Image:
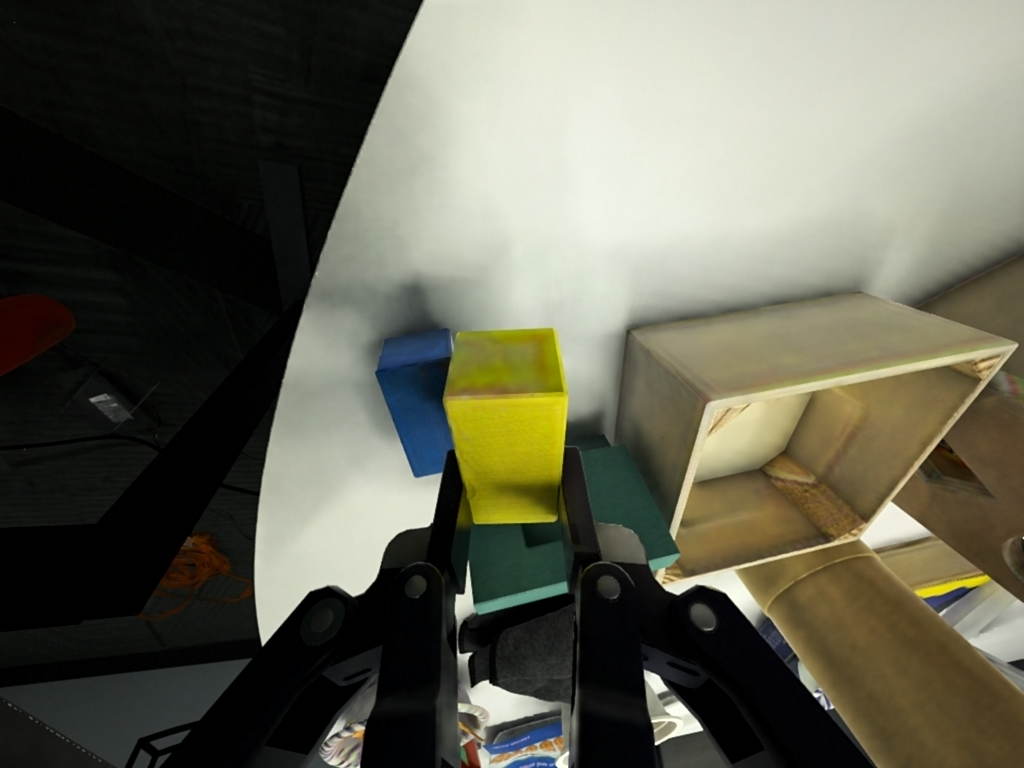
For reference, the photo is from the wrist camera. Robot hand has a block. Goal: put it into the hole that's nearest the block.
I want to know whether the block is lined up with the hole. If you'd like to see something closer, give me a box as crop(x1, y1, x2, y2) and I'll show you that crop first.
crop(310, 330, 640, 660)
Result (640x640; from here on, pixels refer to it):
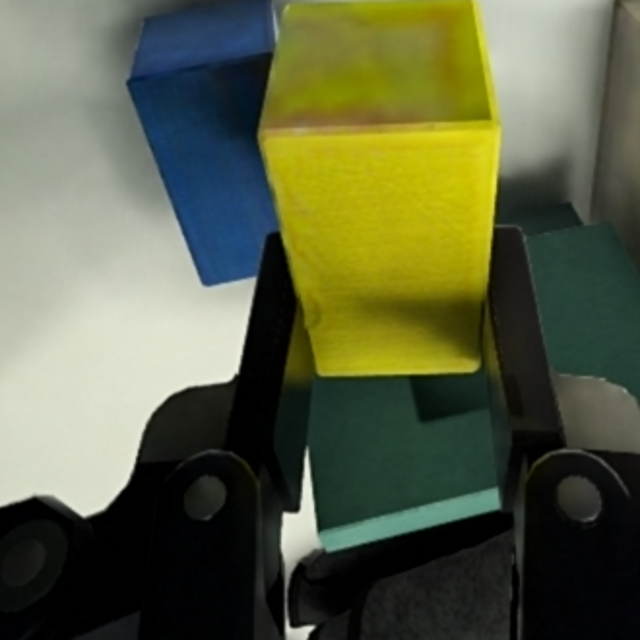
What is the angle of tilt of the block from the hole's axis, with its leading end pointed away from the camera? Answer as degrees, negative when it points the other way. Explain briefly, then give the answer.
Leading end at (396, 305)
50 mm back along its center line: (380, 109)
If it were straight, that would be at (379, 135)
The difference has a component of 27.2 px farther from the camera
At about 5.55 px/mm, that's 27.2 / 5.55 = 4.9 mm
Its rear end leans asin(4.9 / 50) = 6° that way, so its leading end points closer to the camera
=> -6
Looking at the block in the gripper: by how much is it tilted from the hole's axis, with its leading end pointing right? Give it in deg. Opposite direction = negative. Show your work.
Leading end at (396, 305)
50 mm back along its center line: (380, 109)
If it were straight, that would be at (379, 135)
The difference has a component of 0.7 px left
At about 7.3 px/mm, that's 0.7 / 7.3 = 0.1 mm
Its rear end leans asin(0.1 / 50) = 0° that way
=> 0
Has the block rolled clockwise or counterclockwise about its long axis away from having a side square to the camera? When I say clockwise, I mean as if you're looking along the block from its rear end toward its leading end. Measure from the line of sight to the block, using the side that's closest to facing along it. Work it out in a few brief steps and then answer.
Across its leading end, its midline runs from (320, 307) to (472, 303)
Square to the camera, that would run from (320, 312) to (472, 298)
So it's rolled about 4° clockwise
=> clockwise
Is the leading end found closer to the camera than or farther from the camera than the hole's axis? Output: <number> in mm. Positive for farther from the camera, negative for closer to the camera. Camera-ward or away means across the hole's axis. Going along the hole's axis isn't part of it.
-7.9
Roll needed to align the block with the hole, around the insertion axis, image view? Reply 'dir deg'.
ccw 11
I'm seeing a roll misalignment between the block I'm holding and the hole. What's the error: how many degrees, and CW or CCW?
11° CW
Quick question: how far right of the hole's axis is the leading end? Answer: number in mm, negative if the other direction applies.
-14.7
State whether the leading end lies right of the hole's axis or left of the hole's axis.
left
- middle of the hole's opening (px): (468, 344)
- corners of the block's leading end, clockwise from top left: (325, 247), (466, 242), (480, 374), (315, 378)
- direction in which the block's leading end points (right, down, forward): [0.05, 0.74, 0.67]
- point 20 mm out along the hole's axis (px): (470, 304)
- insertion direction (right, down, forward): [0.05, 0.67, 0.74]
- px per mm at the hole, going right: 4.3
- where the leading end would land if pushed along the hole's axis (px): (404, 377)
